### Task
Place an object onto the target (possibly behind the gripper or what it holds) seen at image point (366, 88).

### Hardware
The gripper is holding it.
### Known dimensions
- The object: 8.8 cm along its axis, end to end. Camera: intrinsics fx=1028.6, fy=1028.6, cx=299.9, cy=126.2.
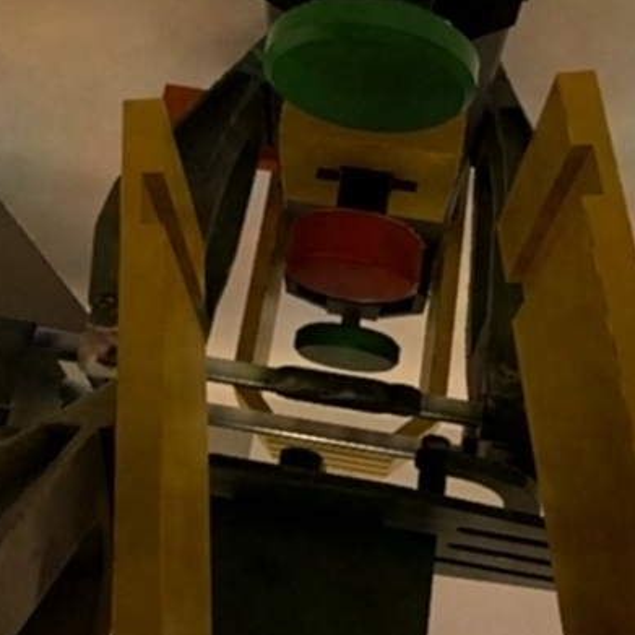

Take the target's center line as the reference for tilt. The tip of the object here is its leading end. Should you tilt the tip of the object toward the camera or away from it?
toward

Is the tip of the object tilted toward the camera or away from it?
away

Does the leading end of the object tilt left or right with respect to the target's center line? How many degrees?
13° left

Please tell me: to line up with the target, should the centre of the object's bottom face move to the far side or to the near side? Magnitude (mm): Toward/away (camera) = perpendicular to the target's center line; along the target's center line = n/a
2 mm to the near side

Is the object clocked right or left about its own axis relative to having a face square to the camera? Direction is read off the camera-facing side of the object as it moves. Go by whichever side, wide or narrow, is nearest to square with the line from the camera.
right

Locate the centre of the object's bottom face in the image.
(354, 169)

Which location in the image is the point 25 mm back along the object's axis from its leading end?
(370, 338)

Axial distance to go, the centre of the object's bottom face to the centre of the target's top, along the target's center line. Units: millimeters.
13 mm

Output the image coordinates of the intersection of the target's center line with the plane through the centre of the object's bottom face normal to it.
(354, 165)

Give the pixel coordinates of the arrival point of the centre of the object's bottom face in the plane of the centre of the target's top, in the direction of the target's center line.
(366, 94)

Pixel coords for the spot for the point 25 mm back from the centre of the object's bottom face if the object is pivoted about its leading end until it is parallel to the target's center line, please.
(327, 337)
